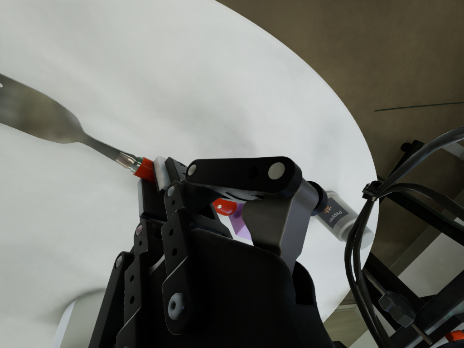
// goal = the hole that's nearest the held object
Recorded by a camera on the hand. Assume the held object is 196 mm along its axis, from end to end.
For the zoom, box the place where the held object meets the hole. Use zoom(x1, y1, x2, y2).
zoom(170, 150, 270, 250)
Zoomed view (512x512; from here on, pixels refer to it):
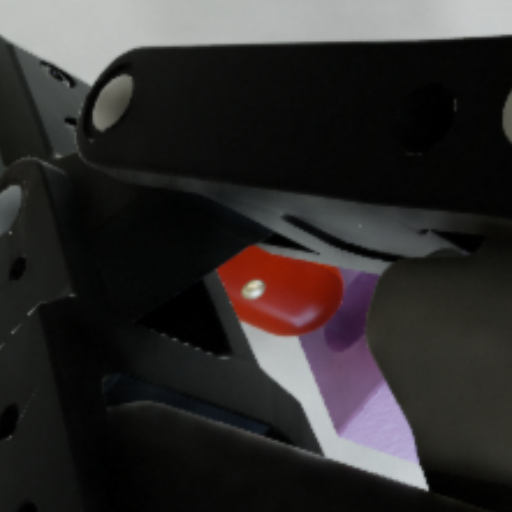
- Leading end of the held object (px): [330, 308]
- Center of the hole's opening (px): [360, 304]
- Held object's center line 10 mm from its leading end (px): [290, 290]
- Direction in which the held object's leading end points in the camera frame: [0.71, 0.42, 0.56]
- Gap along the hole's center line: 2.4 mm
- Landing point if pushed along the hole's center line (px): [340, 313]
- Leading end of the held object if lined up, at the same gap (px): [350, 300]
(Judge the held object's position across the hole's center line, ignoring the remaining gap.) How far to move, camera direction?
4.4 mm toward the camera.
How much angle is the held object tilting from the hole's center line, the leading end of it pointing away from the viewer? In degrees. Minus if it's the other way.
+4
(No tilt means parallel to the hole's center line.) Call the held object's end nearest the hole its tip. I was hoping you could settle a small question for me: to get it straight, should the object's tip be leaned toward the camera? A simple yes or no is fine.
Yes
